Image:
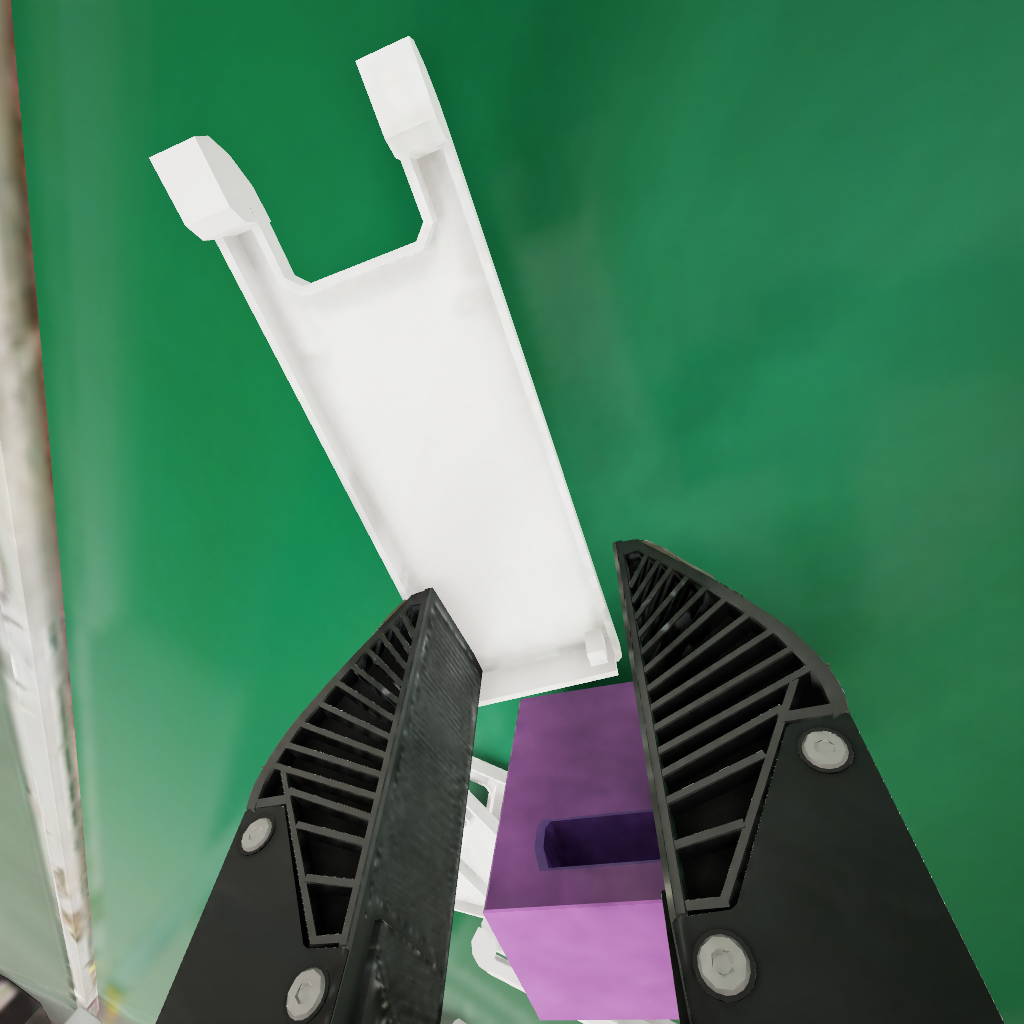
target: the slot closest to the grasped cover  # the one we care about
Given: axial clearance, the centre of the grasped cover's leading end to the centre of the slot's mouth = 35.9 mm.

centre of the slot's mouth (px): (631, 836)
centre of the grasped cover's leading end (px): (536, 677)
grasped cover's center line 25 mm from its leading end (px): (496, 584)
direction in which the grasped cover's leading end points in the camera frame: [0.33, 0.85, 0.42]
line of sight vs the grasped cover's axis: 49°
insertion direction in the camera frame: [0.31, 0.88, 0.37]
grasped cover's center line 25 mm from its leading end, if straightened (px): (498, 580)
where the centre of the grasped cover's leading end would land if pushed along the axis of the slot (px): (581, 794)

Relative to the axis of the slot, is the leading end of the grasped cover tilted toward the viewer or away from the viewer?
away

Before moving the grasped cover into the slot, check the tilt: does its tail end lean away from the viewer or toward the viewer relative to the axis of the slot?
toward

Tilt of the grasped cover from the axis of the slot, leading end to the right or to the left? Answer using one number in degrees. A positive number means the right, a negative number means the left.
1

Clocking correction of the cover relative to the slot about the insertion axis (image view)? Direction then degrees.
CW 5 deg

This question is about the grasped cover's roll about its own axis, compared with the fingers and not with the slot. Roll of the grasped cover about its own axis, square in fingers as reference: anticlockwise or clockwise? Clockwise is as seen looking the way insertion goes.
anticlockwise

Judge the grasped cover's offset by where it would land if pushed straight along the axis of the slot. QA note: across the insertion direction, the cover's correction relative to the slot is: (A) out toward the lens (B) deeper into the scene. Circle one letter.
A
